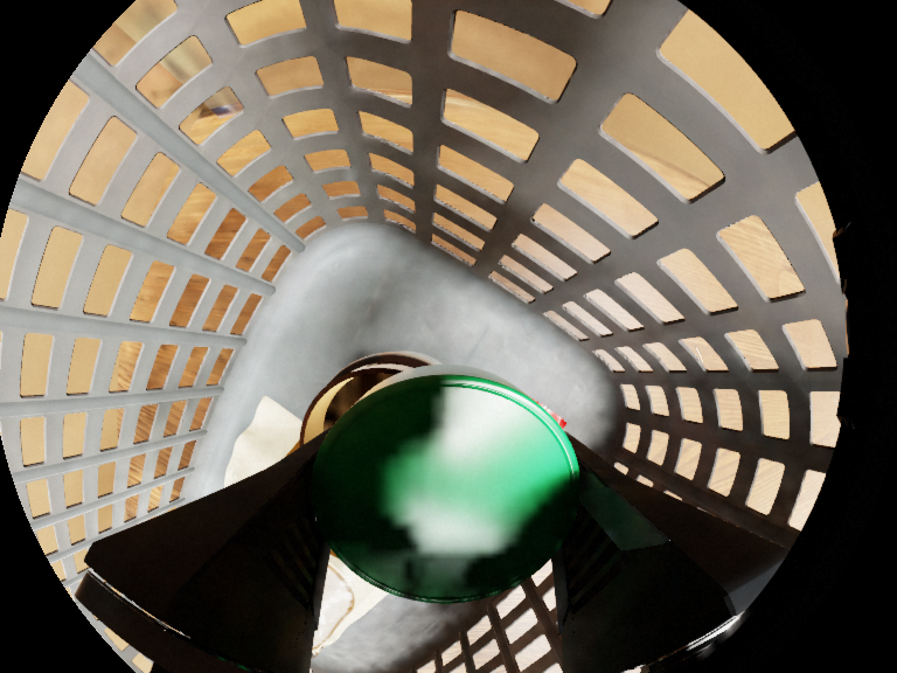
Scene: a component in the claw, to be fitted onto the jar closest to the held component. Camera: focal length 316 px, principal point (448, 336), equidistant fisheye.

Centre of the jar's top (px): (382, 457)
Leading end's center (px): (445, 477)
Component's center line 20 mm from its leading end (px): (447, 512)
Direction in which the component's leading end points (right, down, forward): [-0.03, 0.00, 1.00]
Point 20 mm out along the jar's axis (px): (370, 483)
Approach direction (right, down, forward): [-0.03, 0.02, 1.00]
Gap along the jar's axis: 10.4 mm
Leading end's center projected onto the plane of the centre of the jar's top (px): (444, 464)
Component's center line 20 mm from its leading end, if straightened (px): (447, 511)
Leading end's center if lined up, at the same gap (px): (376, 469)
